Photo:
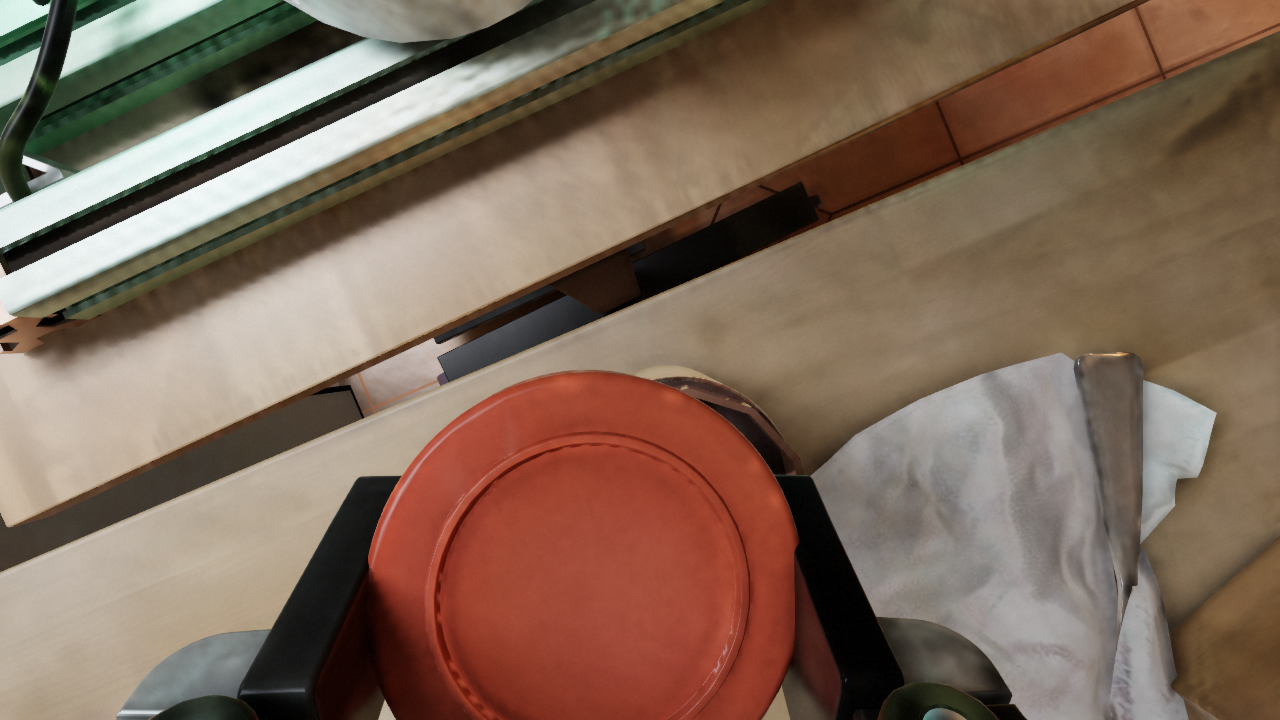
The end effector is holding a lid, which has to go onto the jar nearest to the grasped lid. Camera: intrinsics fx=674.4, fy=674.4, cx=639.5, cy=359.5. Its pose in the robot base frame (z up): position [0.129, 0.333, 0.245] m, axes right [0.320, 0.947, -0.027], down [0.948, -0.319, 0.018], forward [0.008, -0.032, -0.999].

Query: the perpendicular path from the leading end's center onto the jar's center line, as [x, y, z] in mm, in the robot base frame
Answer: [6.4, 14.6, 0.0]
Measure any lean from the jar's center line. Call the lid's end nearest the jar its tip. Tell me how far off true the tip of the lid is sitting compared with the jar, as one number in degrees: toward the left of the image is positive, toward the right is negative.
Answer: 7°
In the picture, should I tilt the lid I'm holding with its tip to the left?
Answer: No
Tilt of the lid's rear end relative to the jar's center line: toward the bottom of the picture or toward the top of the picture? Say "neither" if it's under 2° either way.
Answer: up
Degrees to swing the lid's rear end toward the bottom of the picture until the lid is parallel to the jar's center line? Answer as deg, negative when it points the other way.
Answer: 4
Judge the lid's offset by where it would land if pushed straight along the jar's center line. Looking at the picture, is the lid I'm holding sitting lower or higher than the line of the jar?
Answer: higher
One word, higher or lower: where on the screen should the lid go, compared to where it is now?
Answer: lower
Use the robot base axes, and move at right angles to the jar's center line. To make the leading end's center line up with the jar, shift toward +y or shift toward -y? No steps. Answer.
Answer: +y
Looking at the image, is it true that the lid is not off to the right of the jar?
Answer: Yes
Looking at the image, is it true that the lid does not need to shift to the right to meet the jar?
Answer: No
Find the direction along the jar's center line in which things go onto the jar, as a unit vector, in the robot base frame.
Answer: [0.00, 0.00, -1.00]
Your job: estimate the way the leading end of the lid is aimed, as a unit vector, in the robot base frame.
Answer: [0.02, -0.14, -0.99]
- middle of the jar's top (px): (684,517)
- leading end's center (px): (585,559)
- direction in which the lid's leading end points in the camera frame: [-0.09, 0.05, 0.99]
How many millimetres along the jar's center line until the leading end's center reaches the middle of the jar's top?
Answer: Hard to tell from nearly end-on: probably 20 to 35 mm. A side view would help.
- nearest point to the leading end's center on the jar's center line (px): (692,569)
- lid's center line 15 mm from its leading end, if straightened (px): (573,596)
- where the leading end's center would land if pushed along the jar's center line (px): (602,509)
